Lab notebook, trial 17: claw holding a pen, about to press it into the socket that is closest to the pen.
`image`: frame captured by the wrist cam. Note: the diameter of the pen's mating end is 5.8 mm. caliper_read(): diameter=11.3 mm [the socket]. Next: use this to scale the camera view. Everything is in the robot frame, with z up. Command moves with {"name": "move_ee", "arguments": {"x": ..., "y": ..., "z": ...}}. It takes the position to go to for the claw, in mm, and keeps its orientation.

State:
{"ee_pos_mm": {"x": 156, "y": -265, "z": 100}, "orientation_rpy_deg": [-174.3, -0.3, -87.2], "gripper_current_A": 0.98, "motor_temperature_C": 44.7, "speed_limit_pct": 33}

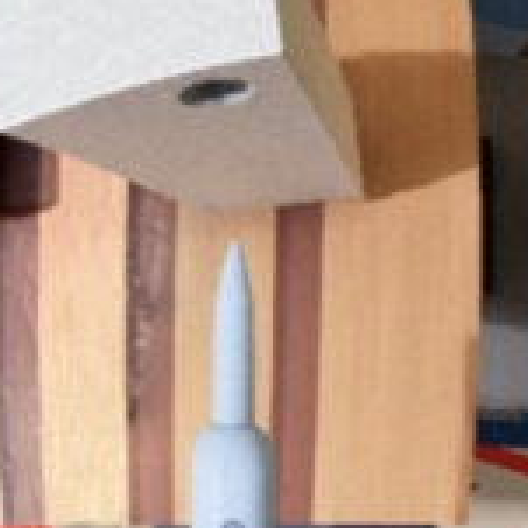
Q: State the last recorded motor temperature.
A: 44.7 C
